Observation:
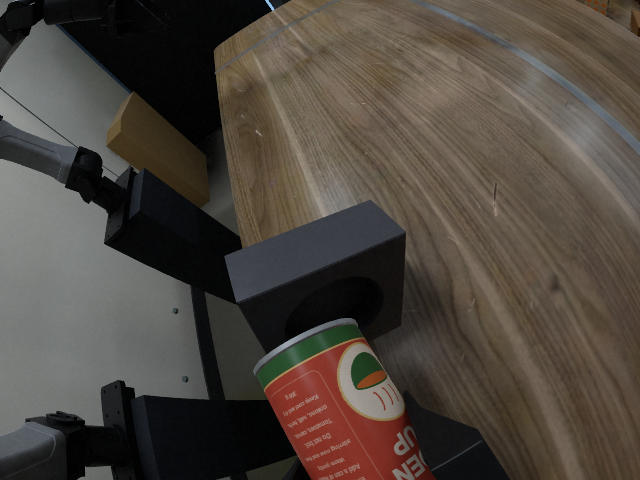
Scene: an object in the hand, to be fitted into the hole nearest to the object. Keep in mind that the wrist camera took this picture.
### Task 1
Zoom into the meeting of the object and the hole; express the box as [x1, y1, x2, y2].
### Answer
[100, 110, 470, 480]
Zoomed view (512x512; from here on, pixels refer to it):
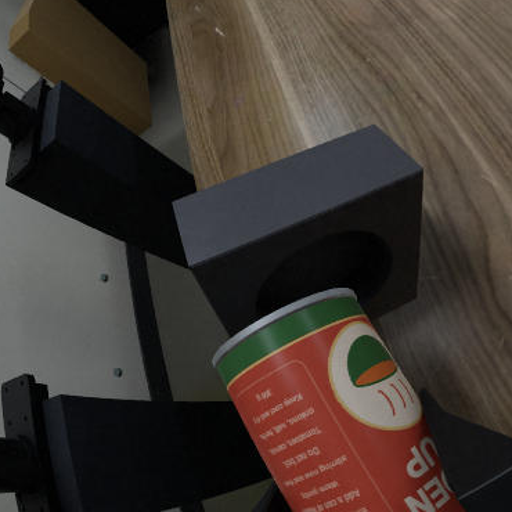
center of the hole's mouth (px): (327, 289)
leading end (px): (284, 331)
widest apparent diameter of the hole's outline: 151 px
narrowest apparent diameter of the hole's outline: 85 px
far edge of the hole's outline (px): (341, 323)
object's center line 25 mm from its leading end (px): (313, 382)
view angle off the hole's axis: 56°
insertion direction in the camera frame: [-0.38, -0.54, 0.75]
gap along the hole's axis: 12 mm
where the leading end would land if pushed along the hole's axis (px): (274, 309)
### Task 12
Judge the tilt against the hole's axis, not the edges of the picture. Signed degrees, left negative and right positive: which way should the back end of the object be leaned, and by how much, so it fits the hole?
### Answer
-2°
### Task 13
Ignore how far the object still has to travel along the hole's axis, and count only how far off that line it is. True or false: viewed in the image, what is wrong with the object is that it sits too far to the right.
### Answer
False
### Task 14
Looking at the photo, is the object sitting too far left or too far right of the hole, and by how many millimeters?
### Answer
Too far left, 25 mm
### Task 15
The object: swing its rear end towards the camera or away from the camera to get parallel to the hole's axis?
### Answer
towards
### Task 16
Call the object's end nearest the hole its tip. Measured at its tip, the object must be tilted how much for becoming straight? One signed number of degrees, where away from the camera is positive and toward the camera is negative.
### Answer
+18°
